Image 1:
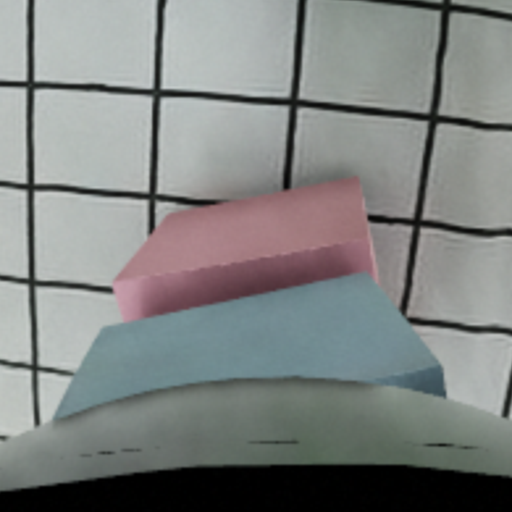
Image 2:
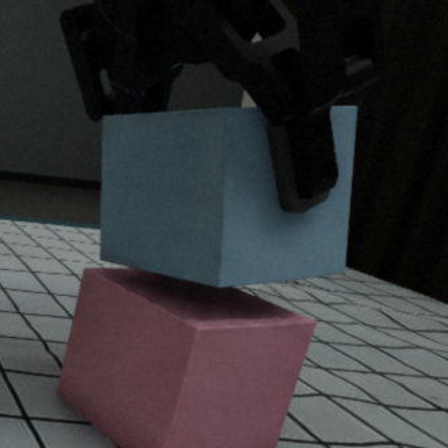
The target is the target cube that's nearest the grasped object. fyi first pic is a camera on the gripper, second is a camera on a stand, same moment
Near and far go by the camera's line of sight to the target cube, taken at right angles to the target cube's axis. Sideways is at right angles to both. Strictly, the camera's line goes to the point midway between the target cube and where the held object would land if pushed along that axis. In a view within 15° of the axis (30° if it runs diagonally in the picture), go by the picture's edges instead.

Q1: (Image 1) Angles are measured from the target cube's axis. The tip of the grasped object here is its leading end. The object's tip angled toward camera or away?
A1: away

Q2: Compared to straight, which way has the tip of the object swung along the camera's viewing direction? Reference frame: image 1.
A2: Away from the camera

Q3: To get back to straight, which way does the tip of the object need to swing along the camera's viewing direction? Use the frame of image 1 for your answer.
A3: Toward the camera

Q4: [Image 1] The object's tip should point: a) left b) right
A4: b

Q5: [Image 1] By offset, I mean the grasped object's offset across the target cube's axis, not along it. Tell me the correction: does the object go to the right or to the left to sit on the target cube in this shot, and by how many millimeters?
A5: To the left, 1.6 millimeters

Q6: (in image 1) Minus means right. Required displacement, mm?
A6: 1.6 mm

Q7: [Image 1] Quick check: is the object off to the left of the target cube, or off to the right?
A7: It's off to the right.

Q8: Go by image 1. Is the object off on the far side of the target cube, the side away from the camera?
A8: Yes

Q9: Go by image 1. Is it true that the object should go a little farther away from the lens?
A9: No
